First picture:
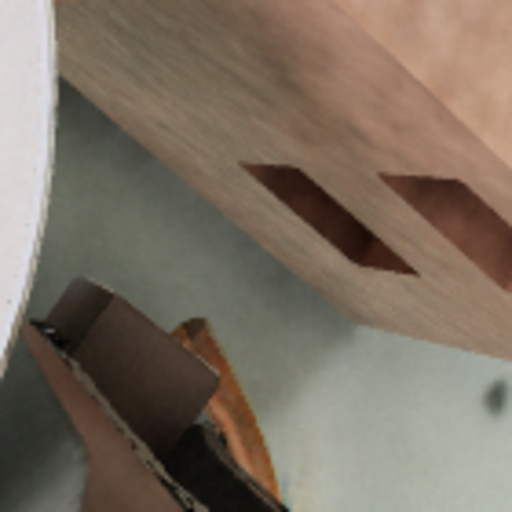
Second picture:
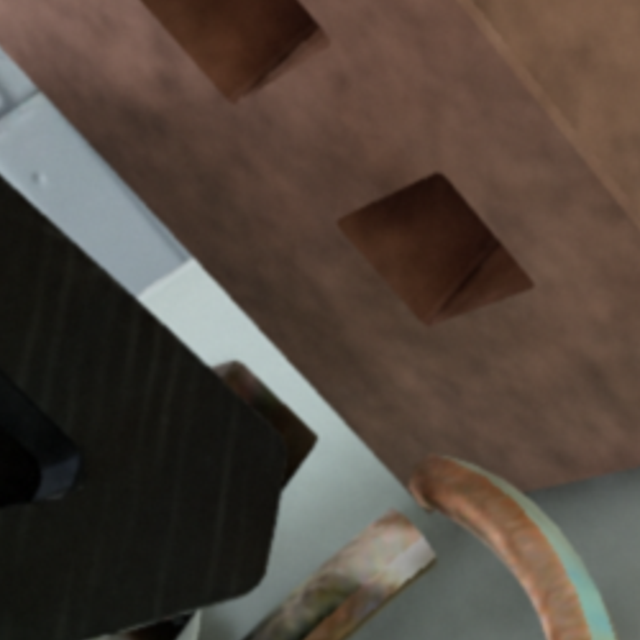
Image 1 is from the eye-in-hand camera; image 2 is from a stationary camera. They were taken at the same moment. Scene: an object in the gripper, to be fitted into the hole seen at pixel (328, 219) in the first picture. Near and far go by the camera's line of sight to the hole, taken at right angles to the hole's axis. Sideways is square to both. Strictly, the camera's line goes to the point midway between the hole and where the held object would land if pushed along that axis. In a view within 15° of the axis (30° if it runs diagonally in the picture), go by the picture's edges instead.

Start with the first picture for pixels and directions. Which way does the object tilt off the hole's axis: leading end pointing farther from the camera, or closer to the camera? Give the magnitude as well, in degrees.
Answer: 4° closer
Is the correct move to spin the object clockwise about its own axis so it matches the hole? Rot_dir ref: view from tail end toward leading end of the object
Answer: no
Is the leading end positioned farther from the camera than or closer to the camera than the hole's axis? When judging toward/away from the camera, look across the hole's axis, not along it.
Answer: closer
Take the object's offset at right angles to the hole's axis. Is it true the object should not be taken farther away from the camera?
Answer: No
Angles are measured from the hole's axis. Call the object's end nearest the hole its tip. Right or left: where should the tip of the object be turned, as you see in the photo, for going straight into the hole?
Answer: left
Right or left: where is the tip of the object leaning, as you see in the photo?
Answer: right
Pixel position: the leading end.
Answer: (152, 323)
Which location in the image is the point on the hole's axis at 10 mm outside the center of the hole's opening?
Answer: (262, 316)
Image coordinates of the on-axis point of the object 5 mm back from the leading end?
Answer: (114, 374)
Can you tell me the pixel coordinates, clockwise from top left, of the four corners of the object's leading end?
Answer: (77, 269), (116, 290), (228, 379), (184, 353)
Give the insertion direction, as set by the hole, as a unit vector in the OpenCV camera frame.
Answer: [0.56, -0.77, 0.30]
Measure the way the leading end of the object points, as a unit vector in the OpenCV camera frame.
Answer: [0.59, -0.77, 0.23]
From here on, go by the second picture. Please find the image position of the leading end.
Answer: (241, 407)
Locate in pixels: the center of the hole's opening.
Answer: (432, 253)
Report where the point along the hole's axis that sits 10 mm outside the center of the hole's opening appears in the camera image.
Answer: (355, 339)
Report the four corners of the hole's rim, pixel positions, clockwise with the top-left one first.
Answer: (333, 221), (440, 170), (537, 286), (425, 327)
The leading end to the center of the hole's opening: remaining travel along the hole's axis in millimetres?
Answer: 16.3 mm
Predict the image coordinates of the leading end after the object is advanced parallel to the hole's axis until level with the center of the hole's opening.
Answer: (369, 268)
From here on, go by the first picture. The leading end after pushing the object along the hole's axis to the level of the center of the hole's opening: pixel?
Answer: (266, 161)
